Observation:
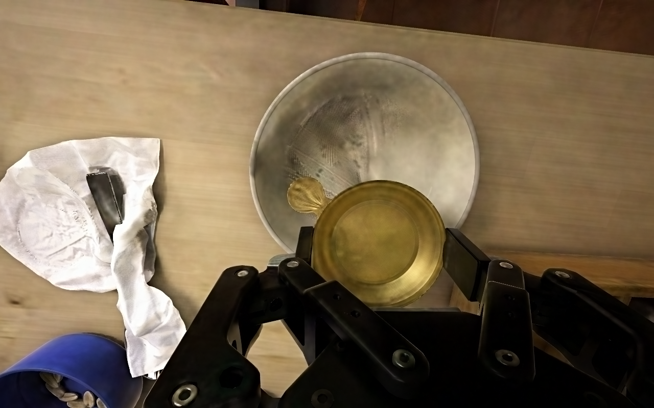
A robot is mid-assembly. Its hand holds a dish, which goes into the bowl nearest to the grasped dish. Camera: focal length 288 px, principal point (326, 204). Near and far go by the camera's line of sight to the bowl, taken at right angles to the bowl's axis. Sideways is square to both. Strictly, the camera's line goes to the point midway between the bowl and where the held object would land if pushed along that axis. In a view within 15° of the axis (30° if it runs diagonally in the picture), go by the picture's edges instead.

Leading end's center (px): (375, 243)
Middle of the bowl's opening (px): (365, 179)
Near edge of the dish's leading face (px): (351, 201)
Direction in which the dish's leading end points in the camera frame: [-0.02, -0.15, 0.99]
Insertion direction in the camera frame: [-0.02, -0.27, 0.96]
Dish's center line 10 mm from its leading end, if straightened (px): (378, 250)
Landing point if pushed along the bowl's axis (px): (369, 229)

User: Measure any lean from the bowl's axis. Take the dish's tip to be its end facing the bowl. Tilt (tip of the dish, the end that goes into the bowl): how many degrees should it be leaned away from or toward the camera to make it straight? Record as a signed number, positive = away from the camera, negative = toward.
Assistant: -6.1°

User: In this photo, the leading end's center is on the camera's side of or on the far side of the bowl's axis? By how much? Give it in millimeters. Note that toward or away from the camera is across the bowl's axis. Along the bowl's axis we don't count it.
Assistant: Far side, 31 mm
